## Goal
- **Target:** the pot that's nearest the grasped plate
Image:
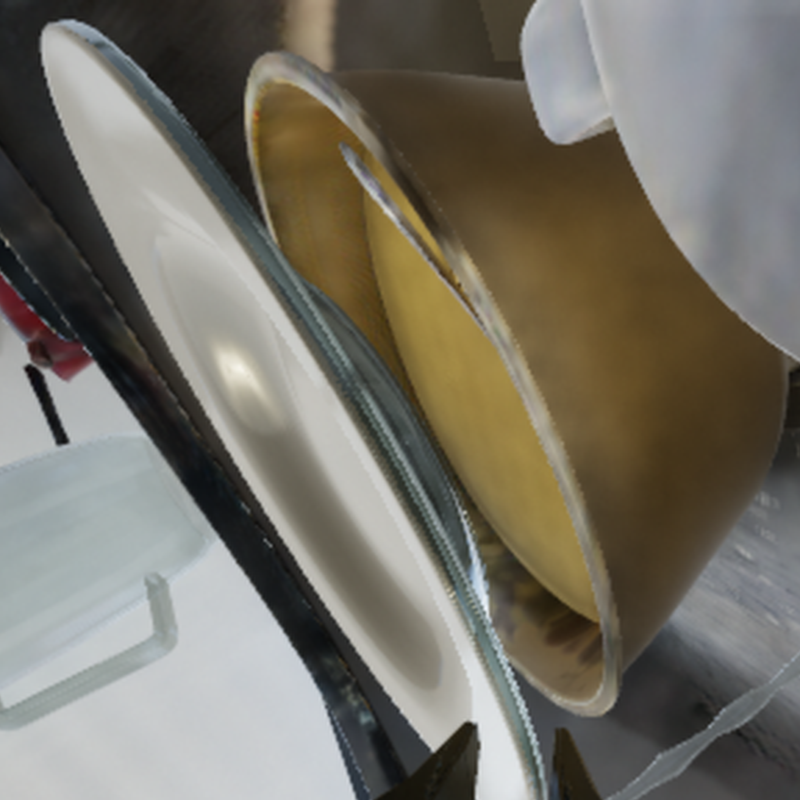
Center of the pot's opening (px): (414, 449)
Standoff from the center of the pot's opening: 14.4 mm
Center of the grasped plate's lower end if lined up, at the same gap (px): (376, 469)
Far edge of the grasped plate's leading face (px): (344, 487)
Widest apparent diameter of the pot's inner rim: 684 px
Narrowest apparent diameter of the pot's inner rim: 159 px
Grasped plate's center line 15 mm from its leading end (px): (335, 492)

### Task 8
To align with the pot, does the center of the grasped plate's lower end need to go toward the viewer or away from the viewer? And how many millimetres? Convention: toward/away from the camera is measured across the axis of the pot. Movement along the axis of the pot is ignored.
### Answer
Hard to tell from this view: somewhere between 13.0 mm toward and 5.0 mm away. I'd look again from closer, or from another side.

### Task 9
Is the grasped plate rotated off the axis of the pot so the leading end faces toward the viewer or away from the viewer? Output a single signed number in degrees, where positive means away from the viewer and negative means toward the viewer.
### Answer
+7

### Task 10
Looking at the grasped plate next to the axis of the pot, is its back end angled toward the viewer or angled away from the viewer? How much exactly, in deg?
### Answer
Toward, 7 degrees

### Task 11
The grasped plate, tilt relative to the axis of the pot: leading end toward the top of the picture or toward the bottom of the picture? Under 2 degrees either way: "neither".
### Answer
neither

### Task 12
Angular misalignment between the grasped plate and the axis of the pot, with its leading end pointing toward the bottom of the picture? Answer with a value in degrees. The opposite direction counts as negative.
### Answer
-1
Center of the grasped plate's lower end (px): (377, 469)
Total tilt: 7 degrees
